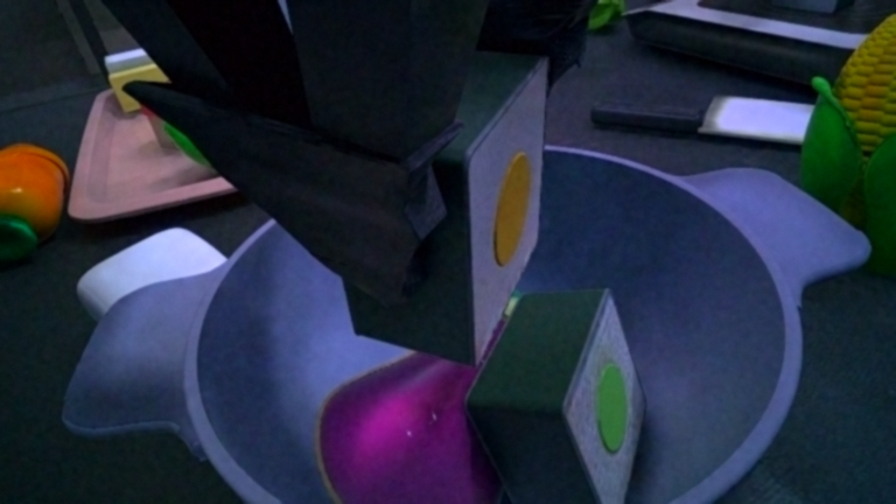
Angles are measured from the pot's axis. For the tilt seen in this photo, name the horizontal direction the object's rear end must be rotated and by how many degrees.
Left, 3°

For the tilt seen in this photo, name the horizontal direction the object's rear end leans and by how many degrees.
Right, 3°

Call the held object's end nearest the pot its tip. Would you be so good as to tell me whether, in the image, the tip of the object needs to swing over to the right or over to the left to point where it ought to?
It needs to swing 3° over to the right.

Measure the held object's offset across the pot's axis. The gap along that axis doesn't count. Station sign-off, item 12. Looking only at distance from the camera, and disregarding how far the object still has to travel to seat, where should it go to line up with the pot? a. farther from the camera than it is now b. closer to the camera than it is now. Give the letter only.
a

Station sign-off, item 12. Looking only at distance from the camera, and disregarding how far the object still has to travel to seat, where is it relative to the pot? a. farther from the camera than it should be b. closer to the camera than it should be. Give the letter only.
b

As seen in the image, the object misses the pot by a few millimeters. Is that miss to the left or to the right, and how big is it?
To the left, 4.1 mm

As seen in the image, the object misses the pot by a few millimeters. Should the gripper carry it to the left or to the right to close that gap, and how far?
To the right, 4.1 mm

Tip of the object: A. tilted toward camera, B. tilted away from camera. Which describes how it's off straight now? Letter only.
B

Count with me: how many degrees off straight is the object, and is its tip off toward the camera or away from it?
2 degrees, away from the camera.

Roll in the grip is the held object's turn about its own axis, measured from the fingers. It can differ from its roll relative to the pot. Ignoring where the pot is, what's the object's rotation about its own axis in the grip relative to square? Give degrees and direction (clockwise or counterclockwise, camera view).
5° counterclockwise
